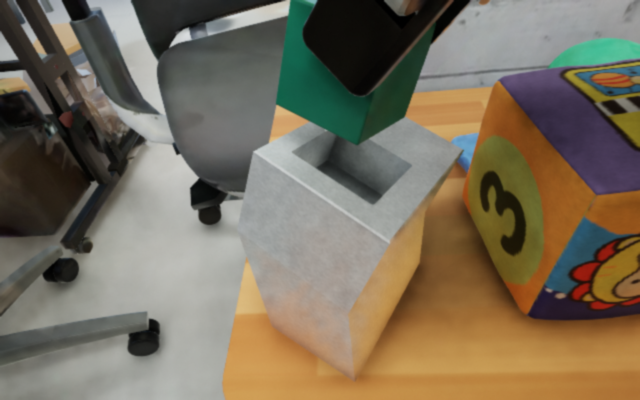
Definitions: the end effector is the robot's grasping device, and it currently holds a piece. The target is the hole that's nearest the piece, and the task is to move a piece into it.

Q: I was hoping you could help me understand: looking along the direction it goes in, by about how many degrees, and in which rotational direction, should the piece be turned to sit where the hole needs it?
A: 3° counterclockwise

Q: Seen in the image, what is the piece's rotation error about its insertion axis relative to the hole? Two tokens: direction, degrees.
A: clockwise 3

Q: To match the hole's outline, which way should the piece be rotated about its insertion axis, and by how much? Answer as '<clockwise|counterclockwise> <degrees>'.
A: counterclockwise 3

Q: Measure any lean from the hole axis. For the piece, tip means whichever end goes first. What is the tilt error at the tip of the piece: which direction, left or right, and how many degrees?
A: Right, 6°

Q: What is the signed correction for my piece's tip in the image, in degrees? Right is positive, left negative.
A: -6°

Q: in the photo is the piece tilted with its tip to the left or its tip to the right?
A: right

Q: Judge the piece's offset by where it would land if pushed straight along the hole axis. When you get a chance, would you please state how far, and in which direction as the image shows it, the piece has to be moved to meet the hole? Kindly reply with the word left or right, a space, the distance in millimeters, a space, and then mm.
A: right 9.1 mm

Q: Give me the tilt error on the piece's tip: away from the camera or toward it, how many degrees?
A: Toward the camera, 3°
